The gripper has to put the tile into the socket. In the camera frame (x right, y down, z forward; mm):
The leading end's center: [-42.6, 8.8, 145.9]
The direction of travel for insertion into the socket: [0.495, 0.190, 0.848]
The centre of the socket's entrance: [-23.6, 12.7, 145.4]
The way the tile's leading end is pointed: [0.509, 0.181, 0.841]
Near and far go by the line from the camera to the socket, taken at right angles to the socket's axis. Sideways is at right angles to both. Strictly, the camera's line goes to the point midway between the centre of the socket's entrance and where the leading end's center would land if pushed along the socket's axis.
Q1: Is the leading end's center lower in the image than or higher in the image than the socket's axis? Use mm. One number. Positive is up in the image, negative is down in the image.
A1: 0.4
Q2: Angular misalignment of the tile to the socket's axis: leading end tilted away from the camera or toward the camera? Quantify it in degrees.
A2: Toward, 1°
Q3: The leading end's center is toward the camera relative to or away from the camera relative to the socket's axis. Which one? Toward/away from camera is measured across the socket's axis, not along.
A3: Away
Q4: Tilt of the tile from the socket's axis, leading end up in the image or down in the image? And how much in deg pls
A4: Up, 1°
